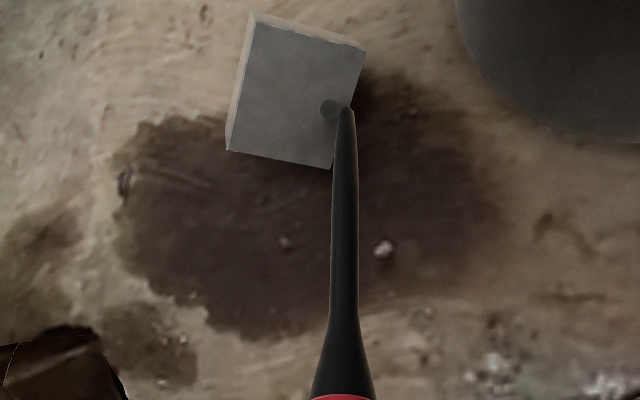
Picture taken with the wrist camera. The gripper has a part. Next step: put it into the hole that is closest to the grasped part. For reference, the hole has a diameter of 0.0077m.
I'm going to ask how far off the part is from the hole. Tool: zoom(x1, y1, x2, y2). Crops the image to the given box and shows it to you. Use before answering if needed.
zoom(310, 60, 410, 160)
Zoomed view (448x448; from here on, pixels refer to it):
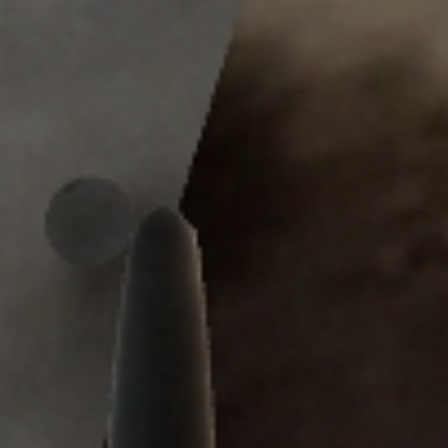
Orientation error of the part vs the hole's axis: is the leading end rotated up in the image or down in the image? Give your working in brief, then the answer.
Leading end at (163, 223)
30 mm back along its center line: (161, 425)
If it were straight, that would be at (253, 352)
The difference has a component of 74.1 px down in the image
At about 12.73 px/mm, that's 74.1 / 12.73 = 5.8 mm
Its back end leans asin(5.8 / 30) = 11° that way, so its leading end points up in the image
=> up
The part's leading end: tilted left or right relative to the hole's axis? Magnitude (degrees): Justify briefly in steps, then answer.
Leading end at (163, 223)
30 mm back along its center line: (161, 425)
If it were straight, that would be at (253, 352)
The difference has a component of 85.6 px left
At about 13.34 px/mm, that's 85.6 / 13.34 = 6.4 mm
Its back end leans asin(6.4 / 30) = 12° that way, so its leading end points right
=> 12 degrees right
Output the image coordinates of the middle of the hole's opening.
(89, 221)
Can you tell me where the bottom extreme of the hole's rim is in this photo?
(89, 266)
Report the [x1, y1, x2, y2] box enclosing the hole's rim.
[44, 176, 134, 266]
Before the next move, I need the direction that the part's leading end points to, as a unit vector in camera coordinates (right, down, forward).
[0.05, -0.63, 0.78]
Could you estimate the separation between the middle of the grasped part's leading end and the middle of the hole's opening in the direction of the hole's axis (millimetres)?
0.9
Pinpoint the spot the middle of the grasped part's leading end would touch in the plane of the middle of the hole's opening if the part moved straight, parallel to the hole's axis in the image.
(161, 220)
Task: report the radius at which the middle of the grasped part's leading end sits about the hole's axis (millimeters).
6.1
